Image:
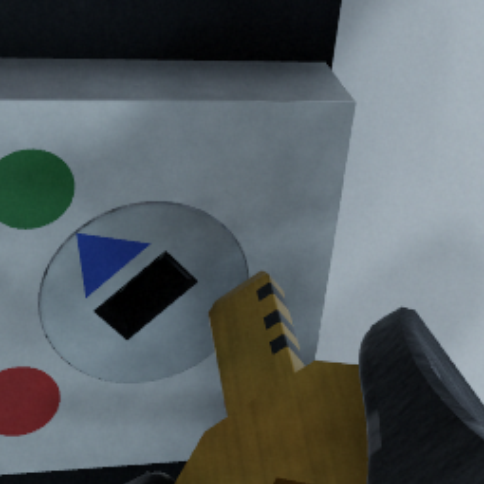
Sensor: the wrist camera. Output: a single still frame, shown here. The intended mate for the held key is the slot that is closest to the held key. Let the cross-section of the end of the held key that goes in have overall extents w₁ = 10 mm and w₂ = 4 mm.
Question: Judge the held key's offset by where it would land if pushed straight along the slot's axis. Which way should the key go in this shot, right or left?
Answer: It should go left.
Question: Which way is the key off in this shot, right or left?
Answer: It's off to the right.
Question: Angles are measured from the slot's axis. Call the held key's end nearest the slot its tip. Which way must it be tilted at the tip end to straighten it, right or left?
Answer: left
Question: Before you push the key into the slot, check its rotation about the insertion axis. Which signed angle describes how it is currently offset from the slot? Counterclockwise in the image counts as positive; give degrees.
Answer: -3.3°
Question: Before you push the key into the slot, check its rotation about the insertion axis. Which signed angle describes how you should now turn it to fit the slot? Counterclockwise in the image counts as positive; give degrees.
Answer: +3.3°
